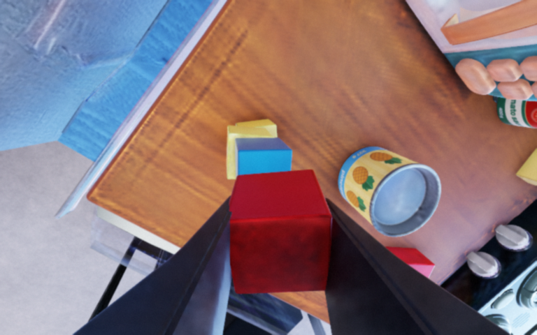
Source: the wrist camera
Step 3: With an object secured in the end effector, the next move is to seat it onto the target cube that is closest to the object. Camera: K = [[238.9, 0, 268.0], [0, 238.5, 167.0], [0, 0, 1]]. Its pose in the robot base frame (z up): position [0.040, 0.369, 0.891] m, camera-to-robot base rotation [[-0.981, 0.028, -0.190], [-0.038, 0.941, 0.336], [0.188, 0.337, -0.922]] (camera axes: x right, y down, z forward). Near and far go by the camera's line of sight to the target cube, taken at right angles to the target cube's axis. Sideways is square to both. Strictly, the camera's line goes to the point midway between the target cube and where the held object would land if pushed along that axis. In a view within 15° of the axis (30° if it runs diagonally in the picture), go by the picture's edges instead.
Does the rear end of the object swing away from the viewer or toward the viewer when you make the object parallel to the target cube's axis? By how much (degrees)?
0 degrees

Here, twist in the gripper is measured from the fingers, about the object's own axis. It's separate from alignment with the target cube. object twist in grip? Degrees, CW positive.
-7°

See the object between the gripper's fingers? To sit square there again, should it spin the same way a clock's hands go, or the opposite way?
It should spin the same way as a clock's hands, by 7°.

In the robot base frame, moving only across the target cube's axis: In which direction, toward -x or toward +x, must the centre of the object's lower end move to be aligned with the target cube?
-x

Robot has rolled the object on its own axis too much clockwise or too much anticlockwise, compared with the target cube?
anticlockwise

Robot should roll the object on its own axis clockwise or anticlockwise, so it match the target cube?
clockwise

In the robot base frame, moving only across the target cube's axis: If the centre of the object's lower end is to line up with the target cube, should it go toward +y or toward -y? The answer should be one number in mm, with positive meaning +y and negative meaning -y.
1.2
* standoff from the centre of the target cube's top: 33.6 mm

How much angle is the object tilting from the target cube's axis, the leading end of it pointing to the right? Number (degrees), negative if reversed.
12

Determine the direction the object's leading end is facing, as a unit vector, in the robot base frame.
[-0.19, -0.09, -0.98]
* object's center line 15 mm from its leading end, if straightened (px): [286, 224]
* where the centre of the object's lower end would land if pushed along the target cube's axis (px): [263, 173]
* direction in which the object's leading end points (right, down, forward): [0.00, -0.42, 0.91]

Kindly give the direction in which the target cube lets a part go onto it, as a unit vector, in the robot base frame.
[0.00, 0.00, -1.00]
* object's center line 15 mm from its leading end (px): [278, 227]
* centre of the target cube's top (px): [265, 175]

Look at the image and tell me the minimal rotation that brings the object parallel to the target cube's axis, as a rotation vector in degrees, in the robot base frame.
[5, -11, 0]
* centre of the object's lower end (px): [277, 203]

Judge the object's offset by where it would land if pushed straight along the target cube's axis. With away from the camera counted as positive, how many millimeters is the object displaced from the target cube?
-1.6 mm

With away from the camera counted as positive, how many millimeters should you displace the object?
1.6 mm
